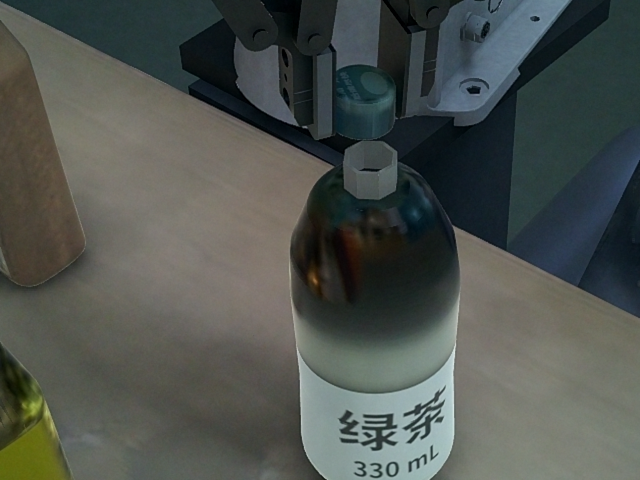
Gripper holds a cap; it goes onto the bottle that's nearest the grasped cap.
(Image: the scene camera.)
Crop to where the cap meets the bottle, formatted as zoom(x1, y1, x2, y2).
zoom(270, 70, 440, 240)
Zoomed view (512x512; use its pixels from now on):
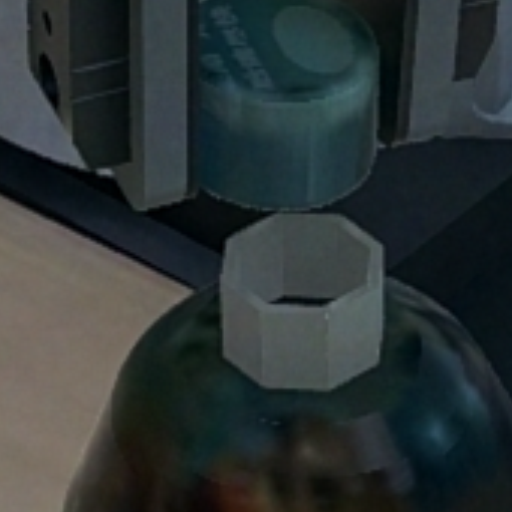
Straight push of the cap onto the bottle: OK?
Not yet. Tilt the cap's top 3° left, pivoting on its bottom. Shift the cap 2.9 mm right and 1.2 mm away from the camera. Then push it straight on.
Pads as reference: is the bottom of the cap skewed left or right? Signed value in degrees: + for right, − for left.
-1
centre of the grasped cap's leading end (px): (273, 150)
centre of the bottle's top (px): (301, 262)
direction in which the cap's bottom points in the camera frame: [-0.01, 0.74, 0.67]
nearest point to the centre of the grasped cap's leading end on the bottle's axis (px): (298, 143)
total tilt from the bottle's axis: 3°
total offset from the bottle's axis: 3.1 mm
